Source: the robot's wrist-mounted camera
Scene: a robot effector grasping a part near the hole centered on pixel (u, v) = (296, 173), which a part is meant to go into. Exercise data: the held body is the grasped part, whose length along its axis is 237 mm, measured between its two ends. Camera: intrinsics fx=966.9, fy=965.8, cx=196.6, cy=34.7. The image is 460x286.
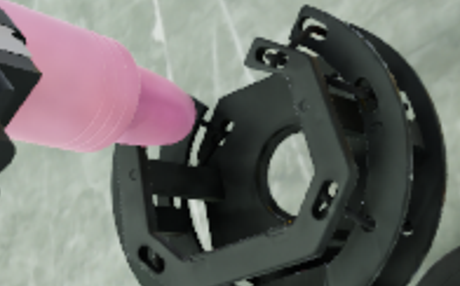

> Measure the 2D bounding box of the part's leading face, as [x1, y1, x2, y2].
[153, 90, 197, 144]
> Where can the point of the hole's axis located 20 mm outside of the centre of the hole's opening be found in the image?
[263, 166]
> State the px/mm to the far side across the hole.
2.7
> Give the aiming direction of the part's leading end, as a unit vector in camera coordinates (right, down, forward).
[0.59, 0.23, 0.77]
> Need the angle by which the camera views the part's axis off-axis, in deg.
39
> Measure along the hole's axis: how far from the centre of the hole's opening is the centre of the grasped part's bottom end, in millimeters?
45.4 mm
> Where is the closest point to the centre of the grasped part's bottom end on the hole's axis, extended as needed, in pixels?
[216, 156]
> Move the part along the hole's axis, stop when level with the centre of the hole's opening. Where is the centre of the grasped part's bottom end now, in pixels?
[256, 137]
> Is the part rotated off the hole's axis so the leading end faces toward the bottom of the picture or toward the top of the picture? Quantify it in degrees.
1° down
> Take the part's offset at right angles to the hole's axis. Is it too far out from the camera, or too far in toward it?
Too far out from the camera, 17.9 mm.
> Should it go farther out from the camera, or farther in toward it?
Farther in toward the camera, 17.9 mm.
